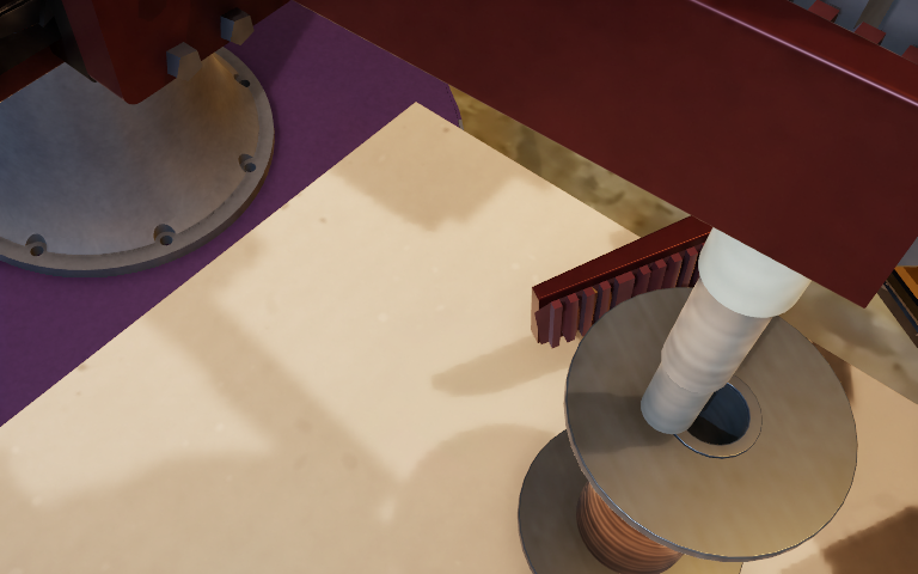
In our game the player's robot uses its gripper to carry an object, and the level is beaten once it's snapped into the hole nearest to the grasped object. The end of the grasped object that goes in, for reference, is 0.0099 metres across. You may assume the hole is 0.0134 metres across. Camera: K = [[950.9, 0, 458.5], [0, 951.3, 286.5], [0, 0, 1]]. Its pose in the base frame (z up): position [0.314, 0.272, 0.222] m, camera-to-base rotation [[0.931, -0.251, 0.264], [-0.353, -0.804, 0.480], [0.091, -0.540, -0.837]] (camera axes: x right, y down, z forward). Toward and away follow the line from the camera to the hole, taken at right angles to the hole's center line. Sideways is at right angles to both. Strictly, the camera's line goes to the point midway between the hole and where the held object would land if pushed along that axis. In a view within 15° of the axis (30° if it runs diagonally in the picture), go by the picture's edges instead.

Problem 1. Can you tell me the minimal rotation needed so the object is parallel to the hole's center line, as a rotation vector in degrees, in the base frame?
[1, 0, 0]
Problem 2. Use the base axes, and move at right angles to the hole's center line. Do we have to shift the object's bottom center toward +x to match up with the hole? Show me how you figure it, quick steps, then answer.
Move to the right ≈ 6.7 mm, along [0.53, -0.84, 0.00]
Move further from the camera ≈ 7.6 mm, along [0.84, 0.53, 0.00]
x: 6.7 × 0.53 + 7.6 × 0.84 = 9.9 mm
=> yes
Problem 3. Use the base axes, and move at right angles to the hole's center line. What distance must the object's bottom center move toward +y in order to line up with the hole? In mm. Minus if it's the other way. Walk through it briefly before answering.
Move to the right ≈ 6.7 mm, along [0.53, -0.84, 0.00]
Move further from the camera ≈ 7.6 mm, along [0.84, 0.53, 0.00]
y: 6.7 × -0.84 + 7.6 × 0.53 = -1.6 mm
=> -1.6
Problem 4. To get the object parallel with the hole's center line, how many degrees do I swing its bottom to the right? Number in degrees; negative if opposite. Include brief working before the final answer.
Bottom at (666, 411)
50 mm back along its center line: (762, 252)
If it were straight, that would be at (765, 255)
The difference has a component of 4.4 px to the left
At about 7.46 px/mm, that's 4.4 / 7.46 = 0.6 mm
Its tail end leans asin(0.6 / 50) = 1° that way, so its bottom points to the right
=> -1
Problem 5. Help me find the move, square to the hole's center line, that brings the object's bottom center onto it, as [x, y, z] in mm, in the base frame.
[10.0, -1.6, 0.0]
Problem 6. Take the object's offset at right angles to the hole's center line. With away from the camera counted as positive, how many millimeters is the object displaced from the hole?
-7.6 mm
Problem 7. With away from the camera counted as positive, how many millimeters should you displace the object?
7.6 mm
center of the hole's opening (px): (712, 410)
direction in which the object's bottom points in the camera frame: [-0.08, 0.55, 0.83]
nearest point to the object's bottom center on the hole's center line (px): (717, 403)
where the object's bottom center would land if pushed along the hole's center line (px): (662, 418)
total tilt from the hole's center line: 1°
